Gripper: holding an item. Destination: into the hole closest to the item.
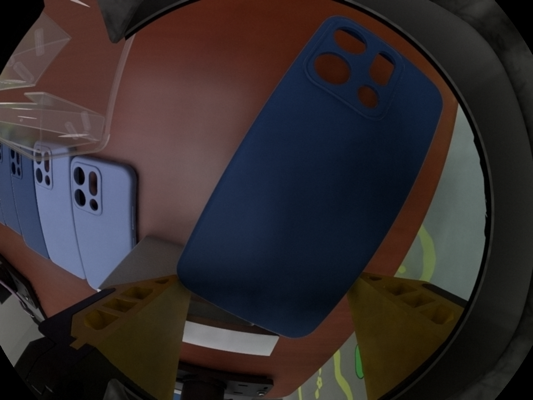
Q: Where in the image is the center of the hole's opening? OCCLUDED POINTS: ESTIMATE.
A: (191, 307)
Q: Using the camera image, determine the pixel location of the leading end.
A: (239, 312)
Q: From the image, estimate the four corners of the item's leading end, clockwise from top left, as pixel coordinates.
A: (186, 277), (291, 329), (293, 341), (178, 286)
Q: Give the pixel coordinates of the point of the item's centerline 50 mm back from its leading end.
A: (297, 228)
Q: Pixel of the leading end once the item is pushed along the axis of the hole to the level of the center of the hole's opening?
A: (234, 330)
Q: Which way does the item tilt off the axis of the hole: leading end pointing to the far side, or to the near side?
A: Near side
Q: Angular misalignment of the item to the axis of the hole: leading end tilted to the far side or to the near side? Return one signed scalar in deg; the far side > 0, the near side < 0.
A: -7.3
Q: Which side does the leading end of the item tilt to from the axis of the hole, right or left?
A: Left
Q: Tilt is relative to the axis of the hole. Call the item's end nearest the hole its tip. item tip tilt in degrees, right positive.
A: -18.8
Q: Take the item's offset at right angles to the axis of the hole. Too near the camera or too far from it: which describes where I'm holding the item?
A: Too near the camera.
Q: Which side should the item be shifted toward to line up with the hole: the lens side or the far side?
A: the far side
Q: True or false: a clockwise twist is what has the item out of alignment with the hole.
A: True
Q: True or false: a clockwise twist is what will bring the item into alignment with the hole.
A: False
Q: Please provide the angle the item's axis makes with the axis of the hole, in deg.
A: 20.1 degrees
